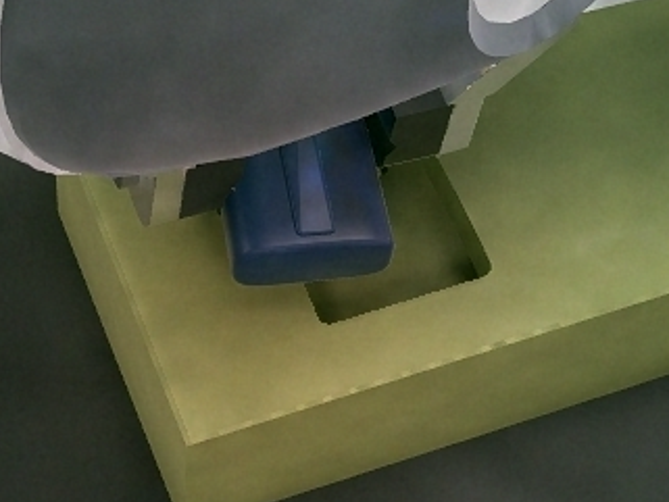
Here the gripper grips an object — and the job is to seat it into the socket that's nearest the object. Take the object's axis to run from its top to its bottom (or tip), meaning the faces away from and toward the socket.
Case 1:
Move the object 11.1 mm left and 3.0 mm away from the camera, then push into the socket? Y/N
No. That move goes the wrong way. Tilt the object's top 5 degrees left, pivoting on its bottom. Twist it 11 degrees counterclockwise, as seen from its top. Move the object 11.1 mm right and 3.0 mm away from the camera. Then push it straight in.
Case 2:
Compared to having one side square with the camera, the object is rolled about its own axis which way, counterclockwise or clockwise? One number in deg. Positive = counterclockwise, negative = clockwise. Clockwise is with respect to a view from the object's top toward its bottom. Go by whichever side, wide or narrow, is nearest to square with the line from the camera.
23
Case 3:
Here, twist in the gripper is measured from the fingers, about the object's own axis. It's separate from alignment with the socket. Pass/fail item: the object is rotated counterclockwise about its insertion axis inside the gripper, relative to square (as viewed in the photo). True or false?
False
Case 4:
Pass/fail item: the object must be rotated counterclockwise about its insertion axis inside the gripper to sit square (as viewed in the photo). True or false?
True
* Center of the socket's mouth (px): [359, 189]
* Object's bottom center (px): [288, 179]
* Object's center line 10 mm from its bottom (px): [297, 146]
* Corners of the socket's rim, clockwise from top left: [227, 108], [394, 60], [495, 272], [322, 326]
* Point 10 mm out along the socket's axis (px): [364, 155]
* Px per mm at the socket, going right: 6.3
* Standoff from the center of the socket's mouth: 5.6 mm
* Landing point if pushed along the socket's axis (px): [287, 197]
